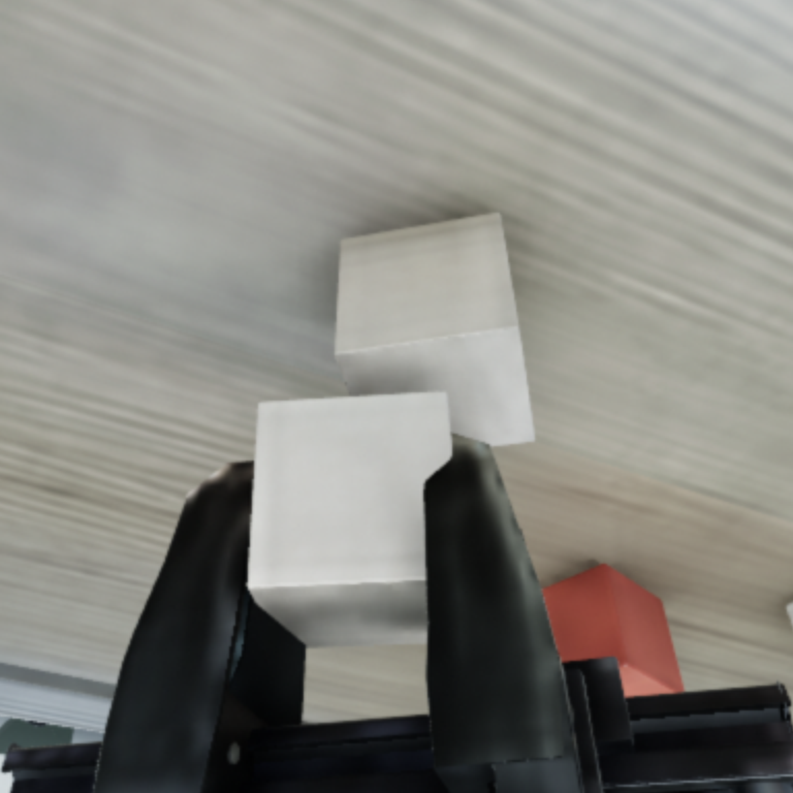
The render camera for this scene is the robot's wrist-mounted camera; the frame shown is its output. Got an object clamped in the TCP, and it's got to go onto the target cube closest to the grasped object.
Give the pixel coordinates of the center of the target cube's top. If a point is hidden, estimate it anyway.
(440, 400)
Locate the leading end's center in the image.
(359, 440)
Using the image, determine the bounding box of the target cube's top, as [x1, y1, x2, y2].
[332, 326, 536, 462]
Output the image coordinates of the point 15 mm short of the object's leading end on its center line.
(361, 528)
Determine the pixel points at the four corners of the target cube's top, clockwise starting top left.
(332, 354), (519, 326), (536, 442), (372, 462)
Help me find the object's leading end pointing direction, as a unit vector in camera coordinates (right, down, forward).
[-0.02, -0.80, 0.60]
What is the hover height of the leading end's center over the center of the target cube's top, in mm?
4.5
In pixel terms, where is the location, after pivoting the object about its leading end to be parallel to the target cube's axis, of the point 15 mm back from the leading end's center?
(357, 520)
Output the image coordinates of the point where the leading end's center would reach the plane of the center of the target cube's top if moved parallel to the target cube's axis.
(359, 418)
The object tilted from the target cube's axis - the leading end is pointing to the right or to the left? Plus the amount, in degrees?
2 degrees left
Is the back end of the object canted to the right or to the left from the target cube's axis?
right
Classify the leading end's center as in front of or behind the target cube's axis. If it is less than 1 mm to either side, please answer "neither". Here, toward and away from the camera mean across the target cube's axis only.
behind
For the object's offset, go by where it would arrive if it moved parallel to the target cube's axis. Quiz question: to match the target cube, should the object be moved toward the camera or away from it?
Toward it
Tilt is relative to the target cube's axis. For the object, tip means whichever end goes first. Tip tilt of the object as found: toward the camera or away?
As found, the tip is tilted 9° toward the camera.
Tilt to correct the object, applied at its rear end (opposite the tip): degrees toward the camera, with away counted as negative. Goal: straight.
9°
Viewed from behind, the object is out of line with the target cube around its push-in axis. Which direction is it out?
Clockwise
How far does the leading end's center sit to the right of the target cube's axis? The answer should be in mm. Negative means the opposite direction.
-13.3
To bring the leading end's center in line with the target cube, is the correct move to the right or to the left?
right
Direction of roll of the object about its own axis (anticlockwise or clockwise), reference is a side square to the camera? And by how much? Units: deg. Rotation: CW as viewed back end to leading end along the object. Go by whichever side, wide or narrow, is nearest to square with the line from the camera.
4 degrees anticlockwise
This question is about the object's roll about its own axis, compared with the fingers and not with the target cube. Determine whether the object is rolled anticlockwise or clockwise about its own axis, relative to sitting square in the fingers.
clockwise
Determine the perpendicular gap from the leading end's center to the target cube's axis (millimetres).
14.0
